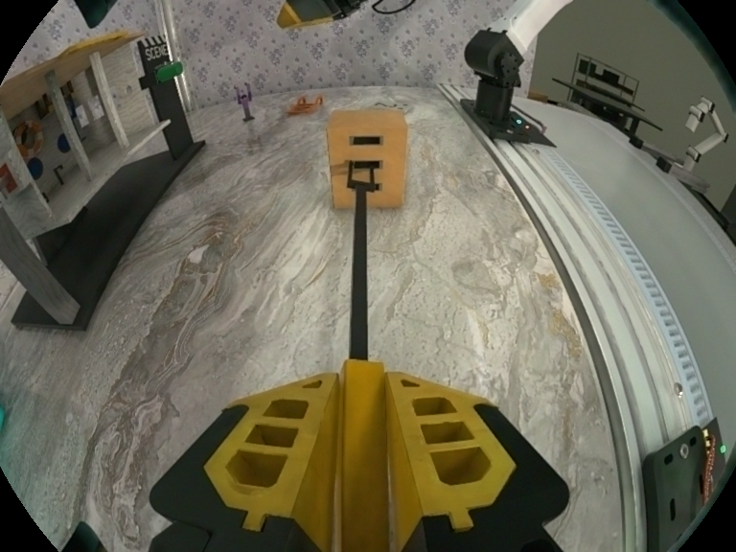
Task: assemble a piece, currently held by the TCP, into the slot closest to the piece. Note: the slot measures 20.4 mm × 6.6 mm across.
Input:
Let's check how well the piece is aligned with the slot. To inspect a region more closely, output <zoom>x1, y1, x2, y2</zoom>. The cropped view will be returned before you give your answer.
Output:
<zoom>310, 140, 410, 240</zoom>
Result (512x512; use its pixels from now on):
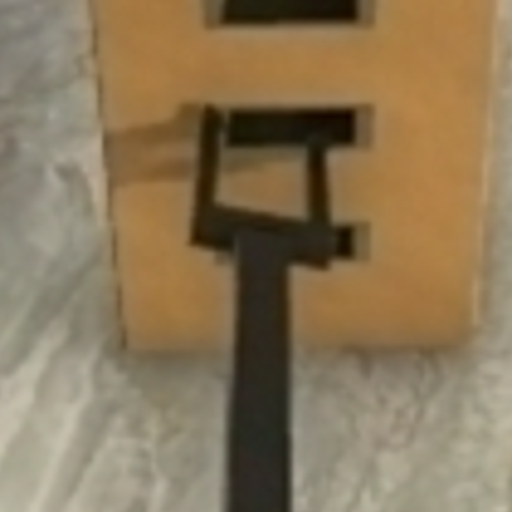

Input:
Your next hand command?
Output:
Twist the piece 13.4° counterclockwise, as seen from its rear end. Move the piece 4.0 mm right. Then slide it straight in.

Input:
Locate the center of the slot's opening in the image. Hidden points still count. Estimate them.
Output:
(290, 127)

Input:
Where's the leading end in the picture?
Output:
(264, 130)

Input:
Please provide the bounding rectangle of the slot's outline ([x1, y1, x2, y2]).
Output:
[223, 108, 357, 147]

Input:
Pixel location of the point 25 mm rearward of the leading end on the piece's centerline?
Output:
(262, 209)

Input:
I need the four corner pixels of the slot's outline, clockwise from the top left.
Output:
(223, 110), (357, 108), (356, 146), (224, 147)

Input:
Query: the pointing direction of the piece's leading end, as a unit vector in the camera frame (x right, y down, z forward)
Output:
[-0.01, -0.75, 0.66]

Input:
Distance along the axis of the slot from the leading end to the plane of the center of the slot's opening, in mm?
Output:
0.5 mm

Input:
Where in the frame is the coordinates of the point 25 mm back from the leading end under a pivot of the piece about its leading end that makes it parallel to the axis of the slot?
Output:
(263, 211)

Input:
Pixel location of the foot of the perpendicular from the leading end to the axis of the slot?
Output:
(290, 129)

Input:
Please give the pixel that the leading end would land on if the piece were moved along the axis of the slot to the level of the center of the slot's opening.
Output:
(264, 128)

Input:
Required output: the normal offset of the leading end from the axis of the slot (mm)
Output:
4.0 mm
